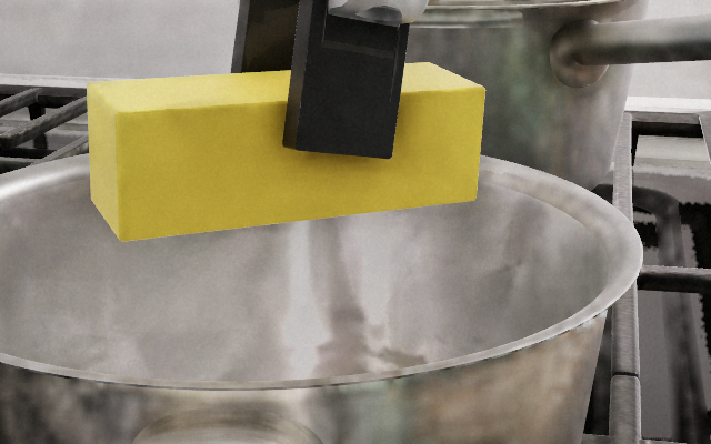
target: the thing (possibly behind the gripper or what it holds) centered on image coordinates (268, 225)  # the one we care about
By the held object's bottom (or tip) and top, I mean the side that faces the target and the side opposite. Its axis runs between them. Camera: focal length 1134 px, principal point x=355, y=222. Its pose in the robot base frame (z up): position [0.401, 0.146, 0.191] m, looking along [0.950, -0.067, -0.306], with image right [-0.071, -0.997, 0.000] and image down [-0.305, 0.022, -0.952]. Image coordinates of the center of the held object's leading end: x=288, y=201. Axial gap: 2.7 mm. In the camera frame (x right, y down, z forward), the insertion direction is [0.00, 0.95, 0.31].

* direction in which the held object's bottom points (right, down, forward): [-0.04, 0.94, 0.35]
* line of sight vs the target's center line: 72.1°
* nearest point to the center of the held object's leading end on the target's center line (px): x=267, y=213
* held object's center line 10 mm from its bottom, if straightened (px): x=287, y=156
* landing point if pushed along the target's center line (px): x=288, y=213
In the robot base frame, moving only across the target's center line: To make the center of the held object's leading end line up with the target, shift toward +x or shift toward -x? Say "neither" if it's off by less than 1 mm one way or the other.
-x
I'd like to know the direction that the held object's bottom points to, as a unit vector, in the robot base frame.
[0.05, 0.04, -1.00]
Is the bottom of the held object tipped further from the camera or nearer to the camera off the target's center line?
further
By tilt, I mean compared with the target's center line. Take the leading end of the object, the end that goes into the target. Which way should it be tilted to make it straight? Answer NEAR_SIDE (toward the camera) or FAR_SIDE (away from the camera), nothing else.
NEAR_SIDE
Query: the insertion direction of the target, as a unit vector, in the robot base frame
[0.00, 0.00, -1.00]
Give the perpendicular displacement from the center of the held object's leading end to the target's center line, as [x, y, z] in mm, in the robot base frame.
[-8.6, 4.4, 0.0]
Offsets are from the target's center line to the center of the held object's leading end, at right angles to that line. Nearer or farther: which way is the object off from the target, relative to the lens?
Farther
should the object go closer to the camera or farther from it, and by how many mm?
closer to the camera, 9 mm
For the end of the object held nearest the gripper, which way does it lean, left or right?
right
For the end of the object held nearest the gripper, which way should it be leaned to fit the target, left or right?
left
